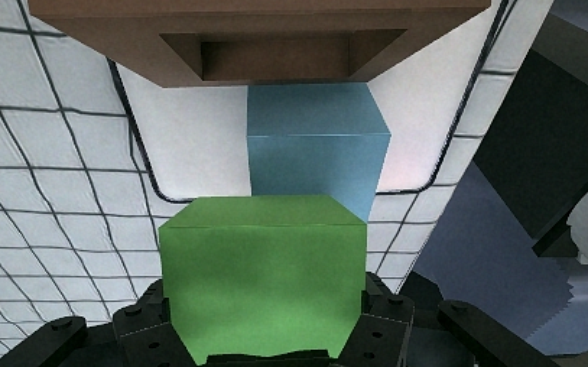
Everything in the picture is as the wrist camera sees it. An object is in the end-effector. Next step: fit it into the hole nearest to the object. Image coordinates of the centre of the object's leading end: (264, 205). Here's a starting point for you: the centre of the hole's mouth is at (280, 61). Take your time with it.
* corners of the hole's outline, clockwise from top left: (157, 33), (409, 28), (349, 77), (203, 81)
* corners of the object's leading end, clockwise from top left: (156, 227), (197, 196), (329, 192), (368, 221)
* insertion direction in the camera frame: [-0.04, -0.98, -0.20]
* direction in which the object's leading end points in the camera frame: [-0.02, -0.98, -0.20]
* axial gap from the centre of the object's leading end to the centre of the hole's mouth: 59.4 mm
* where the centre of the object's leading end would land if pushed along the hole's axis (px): (257, 61)
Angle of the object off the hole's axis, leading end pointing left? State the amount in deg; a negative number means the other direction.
-1
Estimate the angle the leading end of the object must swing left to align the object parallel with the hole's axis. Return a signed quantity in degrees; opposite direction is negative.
+1
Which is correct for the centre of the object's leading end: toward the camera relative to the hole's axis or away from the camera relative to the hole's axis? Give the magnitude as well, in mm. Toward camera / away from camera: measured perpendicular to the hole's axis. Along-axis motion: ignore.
Unclear from this view: somewhere between 7.0 mm toward and 4.0 mm away. I'd look again from closer, or from another side.
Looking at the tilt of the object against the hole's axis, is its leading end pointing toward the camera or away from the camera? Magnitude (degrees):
0 degrees
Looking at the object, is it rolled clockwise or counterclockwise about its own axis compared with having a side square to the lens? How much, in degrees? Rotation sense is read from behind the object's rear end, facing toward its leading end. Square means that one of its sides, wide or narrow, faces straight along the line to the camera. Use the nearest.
0 degrees
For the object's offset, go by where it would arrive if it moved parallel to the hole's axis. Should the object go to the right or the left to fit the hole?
It should go to the right.
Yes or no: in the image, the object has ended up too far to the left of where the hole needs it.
Yes
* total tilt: 1 degree
